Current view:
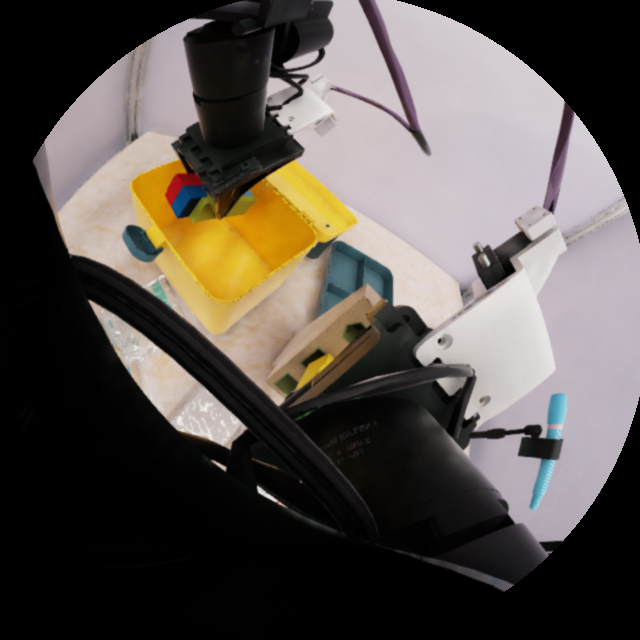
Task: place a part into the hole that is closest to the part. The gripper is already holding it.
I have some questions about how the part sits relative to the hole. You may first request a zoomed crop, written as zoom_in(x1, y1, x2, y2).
zoom_in(280, 340, 380, 440)
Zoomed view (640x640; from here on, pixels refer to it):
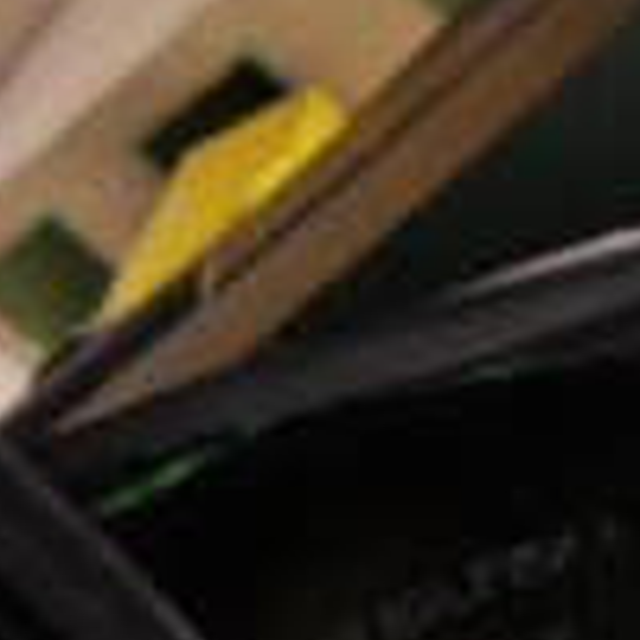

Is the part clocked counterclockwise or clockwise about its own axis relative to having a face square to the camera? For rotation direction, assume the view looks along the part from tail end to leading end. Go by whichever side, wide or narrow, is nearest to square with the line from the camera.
Clockwise

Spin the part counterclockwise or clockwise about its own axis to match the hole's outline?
Counterclockwise
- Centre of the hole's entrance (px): (247, 154)
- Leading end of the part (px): (294, 172)
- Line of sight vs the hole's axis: 39°
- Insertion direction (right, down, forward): [0.26, -0.42, 0.87]
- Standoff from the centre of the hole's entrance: 0.5 mm
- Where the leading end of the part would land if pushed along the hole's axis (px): (295, 171)
